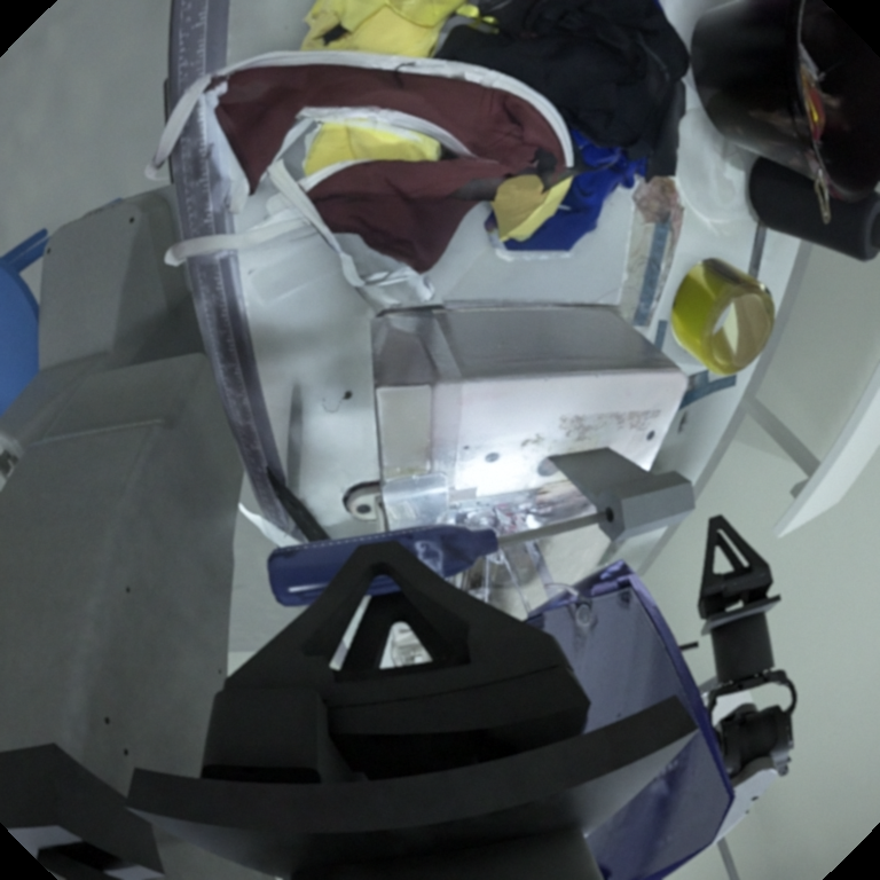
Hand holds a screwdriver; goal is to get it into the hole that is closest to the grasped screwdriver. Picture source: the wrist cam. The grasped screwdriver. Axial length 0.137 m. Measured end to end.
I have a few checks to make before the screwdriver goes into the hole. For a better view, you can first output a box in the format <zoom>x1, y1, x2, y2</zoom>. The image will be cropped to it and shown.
<zoom>520, 440, 640, 560</zoom>
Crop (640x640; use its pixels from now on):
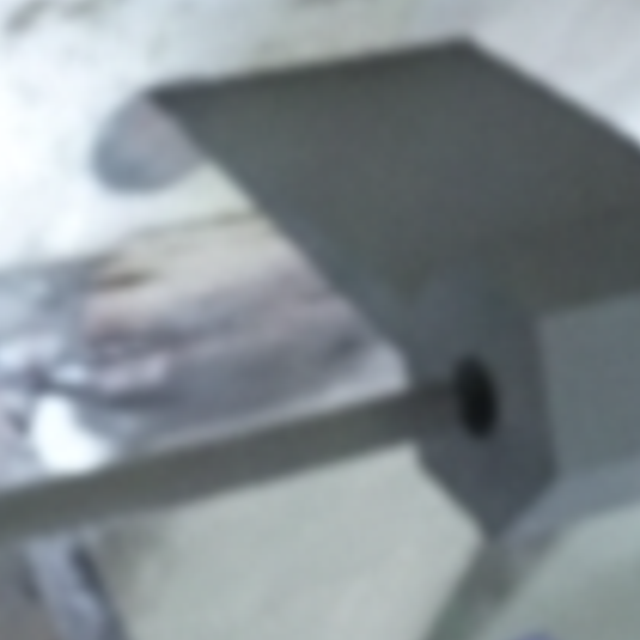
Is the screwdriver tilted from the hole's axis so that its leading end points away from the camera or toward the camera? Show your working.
If it were straight, the screwdriver would be seen about 58° from end-on
It's seen about 56° from end-on
Its rear end leans 58 - 56 = 2° toward the camera, so its leading end points away from the camera
Answer: away
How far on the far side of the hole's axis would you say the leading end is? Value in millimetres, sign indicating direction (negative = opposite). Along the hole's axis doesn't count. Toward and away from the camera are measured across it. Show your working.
Leading end at x=445, y=405, hole at x=474, y=398
Gap along the axis ≈ 1.4 mm
Pushed straight in, it lands at x=459, y=401
Its miss has a component of 15.2 px away from the camera
Scale that way ≈ 6.43 px/mm
Offset = 15.2 / 6.43 = 2.4 mm
Answer: 2.4
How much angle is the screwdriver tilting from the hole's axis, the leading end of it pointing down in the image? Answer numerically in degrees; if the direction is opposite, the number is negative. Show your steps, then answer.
Leading end at x=445, y=405
30 mm back along its center line: x=131, y=491
If it were straight, that would be at x=122, y=481
The difference has a component of 11.7 px down in the image
At about 12.96 px/mm, that's 11.7 / 12.96 = 0.9 mm
Its rear end leans asin(0.9 / 30) = 2° that way, so its leading end points up in the image
Answer: -2
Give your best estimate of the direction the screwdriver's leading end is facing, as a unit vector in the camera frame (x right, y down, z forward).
[0.96, -0.14, 0.23]
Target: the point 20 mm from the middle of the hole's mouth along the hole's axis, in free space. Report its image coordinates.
x=264, y=448
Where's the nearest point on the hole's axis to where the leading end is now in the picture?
x=460, y=401
